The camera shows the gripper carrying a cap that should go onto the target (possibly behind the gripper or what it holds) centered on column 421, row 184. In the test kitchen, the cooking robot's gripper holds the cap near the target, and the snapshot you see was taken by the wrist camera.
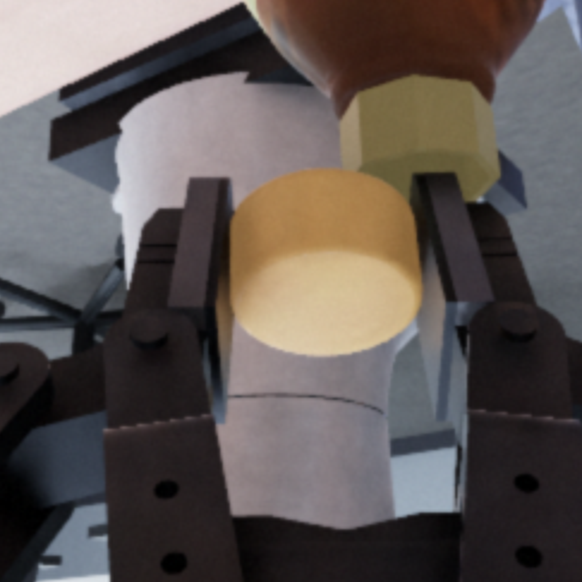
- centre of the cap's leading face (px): (321, 227)
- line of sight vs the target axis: 64°
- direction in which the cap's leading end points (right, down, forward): [-0.02, -0.78, 0.63]
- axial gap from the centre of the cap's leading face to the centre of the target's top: 5 mm
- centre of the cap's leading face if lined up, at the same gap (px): (424, 212)
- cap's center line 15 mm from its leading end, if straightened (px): (326, 312)
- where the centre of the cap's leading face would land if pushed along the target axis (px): (320, 200)
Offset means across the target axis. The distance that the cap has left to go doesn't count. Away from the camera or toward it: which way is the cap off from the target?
away
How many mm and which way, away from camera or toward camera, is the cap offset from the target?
3 mm away from the camera.
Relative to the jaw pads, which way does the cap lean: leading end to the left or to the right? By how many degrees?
left, 1°
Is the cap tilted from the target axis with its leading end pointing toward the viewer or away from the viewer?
away
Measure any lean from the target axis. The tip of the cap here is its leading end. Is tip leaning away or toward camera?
away
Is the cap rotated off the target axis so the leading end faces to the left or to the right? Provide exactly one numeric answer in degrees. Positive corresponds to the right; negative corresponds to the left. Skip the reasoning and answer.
-1
